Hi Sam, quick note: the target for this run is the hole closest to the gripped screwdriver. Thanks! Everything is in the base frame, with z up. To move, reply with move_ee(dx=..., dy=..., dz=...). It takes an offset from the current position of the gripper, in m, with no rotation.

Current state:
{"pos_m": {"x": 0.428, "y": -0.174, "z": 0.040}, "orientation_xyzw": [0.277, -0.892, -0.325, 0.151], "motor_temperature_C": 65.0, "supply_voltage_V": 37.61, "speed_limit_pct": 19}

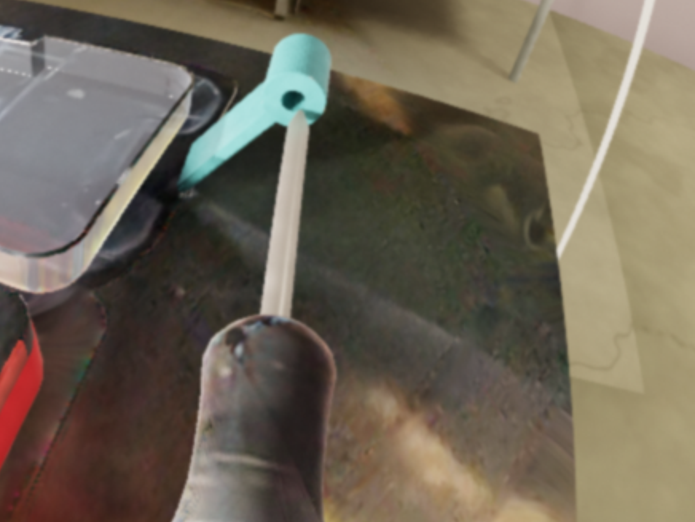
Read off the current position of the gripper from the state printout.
{"x": 0.428, "y": -0.174, "z": 0.040}
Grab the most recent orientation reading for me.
[0.277, -0.892, -0.325, 0.151]
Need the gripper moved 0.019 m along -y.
move_ee(dx=0.000, dy=-0.019, dz=0.000)
